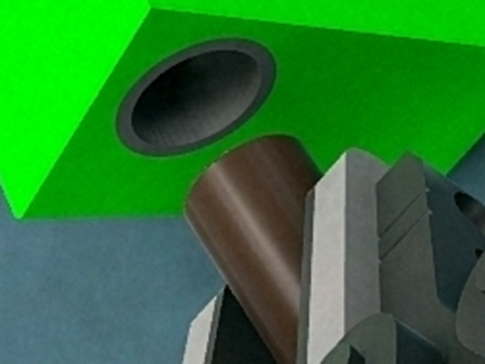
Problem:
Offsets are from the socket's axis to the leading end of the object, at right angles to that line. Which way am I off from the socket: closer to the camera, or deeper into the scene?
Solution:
Closer to the camera.
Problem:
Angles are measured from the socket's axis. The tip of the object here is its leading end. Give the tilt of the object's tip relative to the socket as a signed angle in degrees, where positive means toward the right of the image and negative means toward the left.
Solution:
-4.3°
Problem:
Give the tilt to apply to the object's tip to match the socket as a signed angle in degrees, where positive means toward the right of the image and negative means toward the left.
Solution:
+4.3°
